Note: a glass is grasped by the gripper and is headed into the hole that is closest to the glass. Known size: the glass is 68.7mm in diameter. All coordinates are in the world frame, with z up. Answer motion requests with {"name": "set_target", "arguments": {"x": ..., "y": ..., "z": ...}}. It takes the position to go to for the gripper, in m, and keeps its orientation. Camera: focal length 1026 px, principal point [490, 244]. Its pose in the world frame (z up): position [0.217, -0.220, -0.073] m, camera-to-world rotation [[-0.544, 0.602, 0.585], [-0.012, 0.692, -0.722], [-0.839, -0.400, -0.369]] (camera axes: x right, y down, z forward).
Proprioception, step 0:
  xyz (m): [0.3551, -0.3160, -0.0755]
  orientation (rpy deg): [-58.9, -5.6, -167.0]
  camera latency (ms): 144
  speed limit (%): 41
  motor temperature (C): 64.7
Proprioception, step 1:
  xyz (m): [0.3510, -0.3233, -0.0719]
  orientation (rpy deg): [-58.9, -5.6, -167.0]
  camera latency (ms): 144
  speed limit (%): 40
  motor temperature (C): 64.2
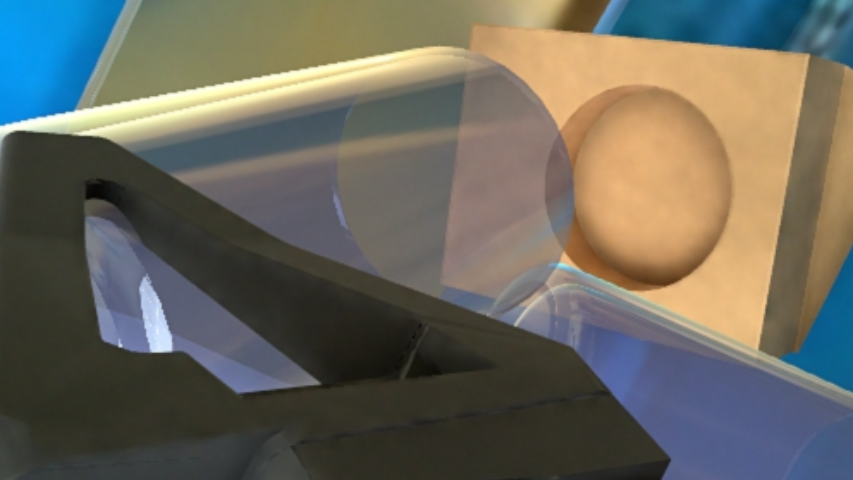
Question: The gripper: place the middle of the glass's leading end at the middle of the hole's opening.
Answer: {"name": "set_target", "arguments": {"x": 0.3810, "y": -0.4109, "z": -0.1642}}
